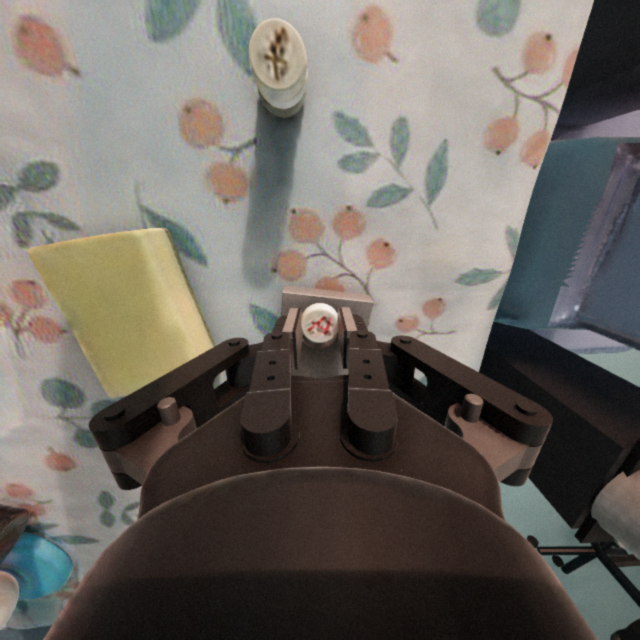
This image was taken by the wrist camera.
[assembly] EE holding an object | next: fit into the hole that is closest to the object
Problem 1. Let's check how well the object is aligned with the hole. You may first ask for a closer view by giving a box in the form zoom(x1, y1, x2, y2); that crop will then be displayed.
zoom(250, 250, 370, 370)
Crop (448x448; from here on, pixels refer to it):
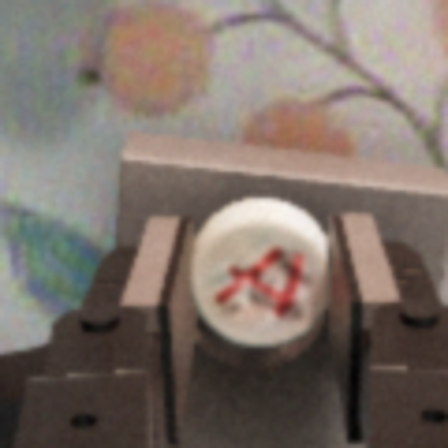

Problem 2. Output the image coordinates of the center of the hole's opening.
(255, 306)

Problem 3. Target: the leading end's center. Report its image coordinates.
(261, 261)

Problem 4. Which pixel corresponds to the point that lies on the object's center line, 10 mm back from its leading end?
(261, 286)

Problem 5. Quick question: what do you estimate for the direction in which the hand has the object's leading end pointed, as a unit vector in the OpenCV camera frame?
[0.00, -0.41, 0.91]

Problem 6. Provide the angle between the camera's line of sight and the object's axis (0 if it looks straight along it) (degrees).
24

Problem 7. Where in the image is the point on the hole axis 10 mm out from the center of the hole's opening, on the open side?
(258, 331)

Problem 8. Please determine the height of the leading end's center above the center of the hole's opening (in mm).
3.9

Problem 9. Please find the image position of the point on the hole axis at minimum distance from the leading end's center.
(256, 316)

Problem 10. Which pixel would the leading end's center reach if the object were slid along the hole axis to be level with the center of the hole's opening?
(260, 252)

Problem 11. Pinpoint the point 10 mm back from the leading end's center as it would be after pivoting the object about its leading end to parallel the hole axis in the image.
(264, 284)

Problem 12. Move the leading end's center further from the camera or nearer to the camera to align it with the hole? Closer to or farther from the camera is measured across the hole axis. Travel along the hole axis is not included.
further

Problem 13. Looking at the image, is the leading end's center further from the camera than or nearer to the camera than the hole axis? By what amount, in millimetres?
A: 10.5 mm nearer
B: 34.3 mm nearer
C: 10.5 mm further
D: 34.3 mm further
A
